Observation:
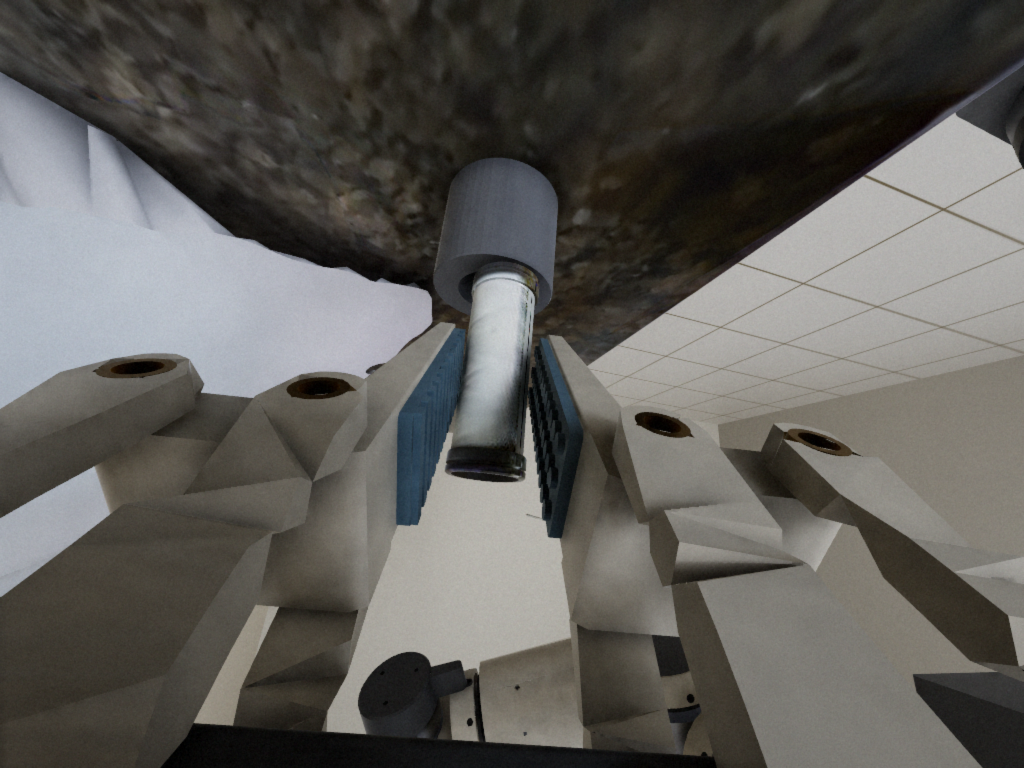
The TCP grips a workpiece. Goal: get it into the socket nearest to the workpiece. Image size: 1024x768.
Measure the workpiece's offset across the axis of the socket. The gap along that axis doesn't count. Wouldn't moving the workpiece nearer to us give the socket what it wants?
No
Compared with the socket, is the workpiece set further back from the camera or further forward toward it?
Further forward
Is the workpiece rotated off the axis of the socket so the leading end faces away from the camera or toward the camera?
Away
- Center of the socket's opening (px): [492, 292]
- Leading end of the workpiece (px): [506, 282]
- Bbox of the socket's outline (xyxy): [458, 271, 527, 310]
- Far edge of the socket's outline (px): [491, 309]
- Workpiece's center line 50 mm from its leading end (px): [489, 443]
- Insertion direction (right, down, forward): [0.09, -0.94, 0.32]
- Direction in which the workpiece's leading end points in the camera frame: [0.08, -0.93, 0.37]
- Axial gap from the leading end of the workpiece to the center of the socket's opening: 2 mm
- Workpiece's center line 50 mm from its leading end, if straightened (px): [488, 445]
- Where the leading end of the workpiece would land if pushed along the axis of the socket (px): [507, 276]
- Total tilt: 3°
